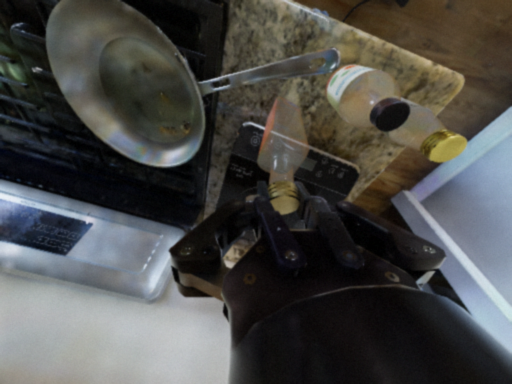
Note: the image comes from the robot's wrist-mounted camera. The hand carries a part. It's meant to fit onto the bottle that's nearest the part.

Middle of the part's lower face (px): (280, 191)
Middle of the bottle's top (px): (281, 188)
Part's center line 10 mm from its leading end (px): (281, 200)
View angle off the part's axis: 52.2°
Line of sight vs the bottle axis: 39.0°
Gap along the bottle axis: 6.4 mm
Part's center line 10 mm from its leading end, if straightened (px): (280, 198)
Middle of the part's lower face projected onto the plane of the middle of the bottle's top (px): (280, 187)
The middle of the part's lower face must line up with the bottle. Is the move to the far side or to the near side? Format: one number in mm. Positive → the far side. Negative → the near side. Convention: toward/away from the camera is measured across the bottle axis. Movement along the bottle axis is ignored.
1.7
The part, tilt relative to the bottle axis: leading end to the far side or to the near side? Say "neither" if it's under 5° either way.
Near side
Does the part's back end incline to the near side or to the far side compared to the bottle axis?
Far side
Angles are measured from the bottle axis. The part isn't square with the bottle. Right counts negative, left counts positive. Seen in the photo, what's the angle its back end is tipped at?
-7.8°
